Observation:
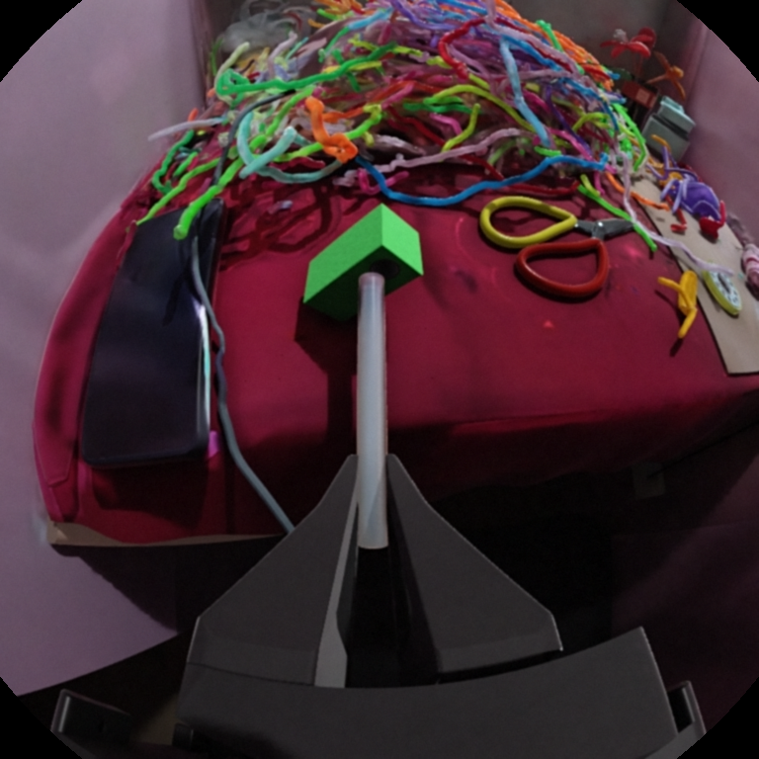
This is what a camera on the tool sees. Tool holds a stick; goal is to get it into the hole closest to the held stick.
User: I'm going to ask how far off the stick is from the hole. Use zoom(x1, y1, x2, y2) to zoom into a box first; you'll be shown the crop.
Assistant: zoom(310, 210, 440, 340)
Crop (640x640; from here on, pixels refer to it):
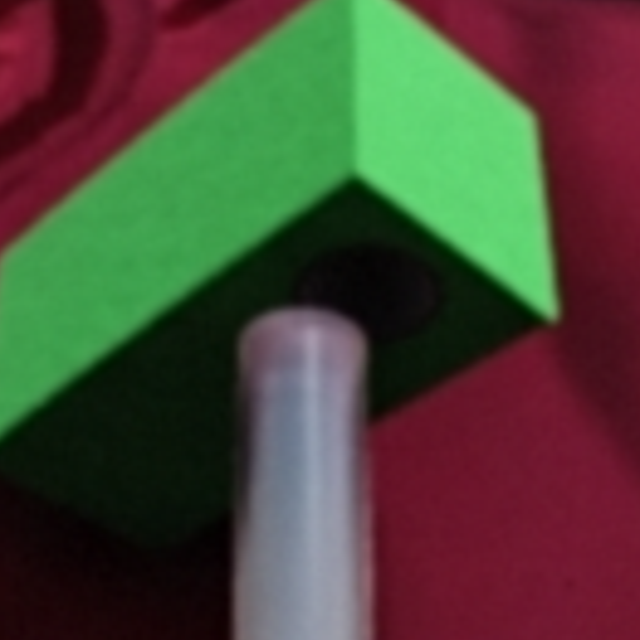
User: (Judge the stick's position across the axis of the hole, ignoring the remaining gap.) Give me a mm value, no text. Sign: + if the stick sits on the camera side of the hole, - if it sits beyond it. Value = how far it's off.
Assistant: -1.7
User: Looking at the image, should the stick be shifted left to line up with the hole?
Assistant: No
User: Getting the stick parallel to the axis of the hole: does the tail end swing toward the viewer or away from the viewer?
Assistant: toward
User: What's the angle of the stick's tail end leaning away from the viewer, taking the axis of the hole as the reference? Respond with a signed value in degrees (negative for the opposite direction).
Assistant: 7
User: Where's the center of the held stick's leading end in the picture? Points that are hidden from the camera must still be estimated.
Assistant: [302, 344]
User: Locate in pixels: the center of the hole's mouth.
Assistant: [367, 296]
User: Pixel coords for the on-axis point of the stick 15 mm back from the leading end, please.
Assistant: [302, 505]
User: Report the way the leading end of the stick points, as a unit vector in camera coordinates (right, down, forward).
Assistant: [-0.01, -0.95, 0.30]
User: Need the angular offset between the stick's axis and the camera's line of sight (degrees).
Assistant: 55
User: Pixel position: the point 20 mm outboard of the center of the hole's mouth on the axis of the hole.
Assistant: [370, 492]
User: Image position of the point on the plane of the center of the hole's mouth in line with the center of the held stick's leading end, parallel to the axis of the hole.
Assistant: [302, 310]
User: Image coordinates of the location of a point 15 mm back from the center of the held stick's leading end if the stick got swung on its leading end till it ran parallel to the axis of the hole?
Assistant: [300, 492]
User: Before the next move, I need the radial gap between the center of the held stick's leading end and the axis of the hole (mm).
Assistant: 5.5
